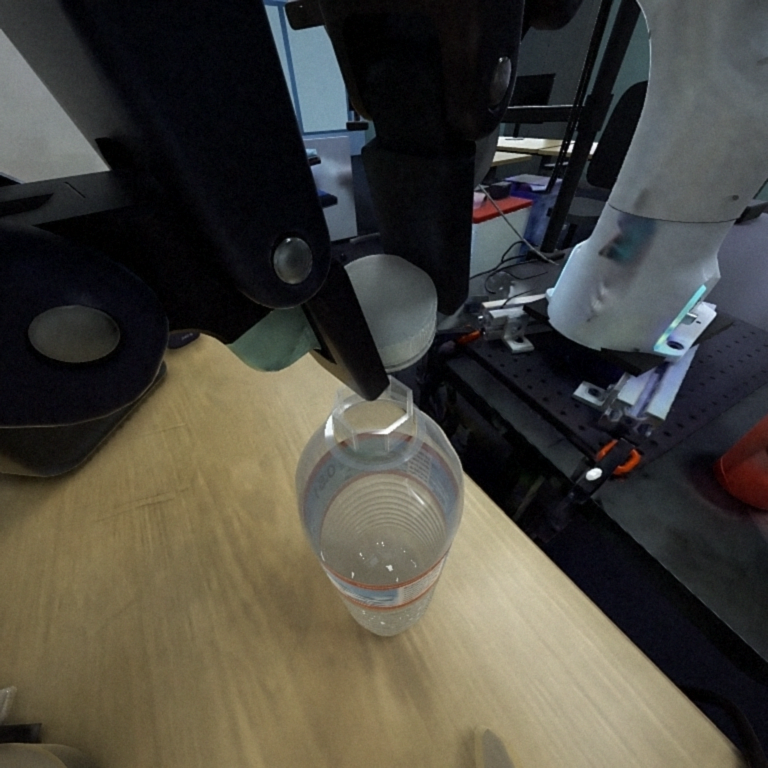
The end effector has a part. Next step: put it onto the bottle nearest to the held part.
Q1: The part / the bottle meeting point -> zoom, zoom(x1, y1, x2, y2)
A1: zoom(280, 220, 540, 480)
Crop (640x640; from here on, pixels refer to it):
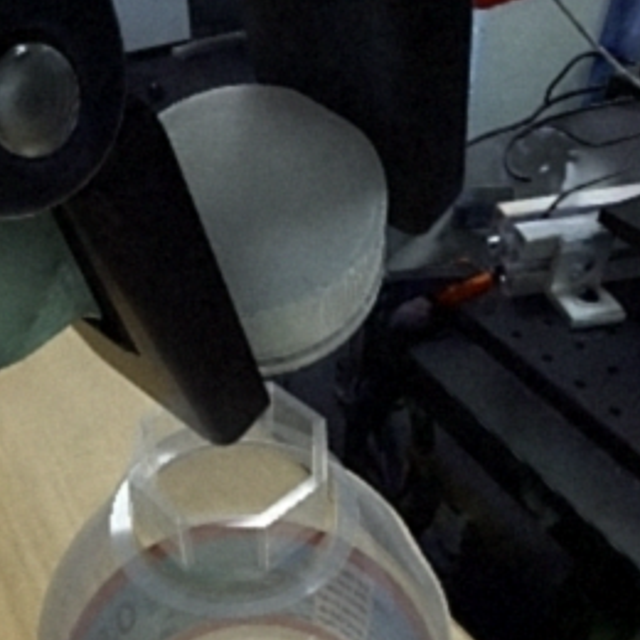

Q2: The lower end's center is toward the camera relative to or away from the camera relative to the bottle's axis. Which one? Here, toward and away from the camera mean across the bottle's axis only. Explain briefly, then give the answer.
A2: Lower end at (252, 259), bottle at (228, 446)
Gap along the axis ≈ 15.6 mm
Pushed straight on, it lands at (256, 365)
Its miss has a component of 79.2 px away from the camera
Scale that way ≈ 5.75 px/mm
Offset = 79.2 / 5.75 = 13.8 mm
Answer: Away

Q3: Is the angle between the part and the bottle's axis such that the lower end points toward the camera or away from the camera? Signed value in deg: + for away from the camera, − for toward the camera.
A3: 24

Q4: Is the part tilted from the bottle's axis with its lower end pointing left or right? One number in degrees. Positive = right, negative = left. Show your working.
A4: Lower end at (252, 259)
10 mm back along its center line: (245, 203)
If it were straight, that would be at (249, 175)
The difference has a component of 6.0 px left
At about 9.9 px/mm, that's 6.0 / 9.9 = 0.6 mm
Its rear end leans asin(0.6 / 10) = 3° that way, so its lower end points right
Answer: 3

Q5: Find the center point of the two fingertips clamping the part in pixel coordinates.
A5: (281, 280)

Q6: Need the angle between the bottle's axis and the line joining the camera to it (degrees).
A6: 43°

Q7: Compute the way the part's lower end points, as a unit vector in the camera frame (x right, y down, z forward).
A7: [0.07, 0.37, 0.93]

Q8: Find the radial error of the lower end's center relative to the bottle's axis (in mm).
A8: 14.3 mm
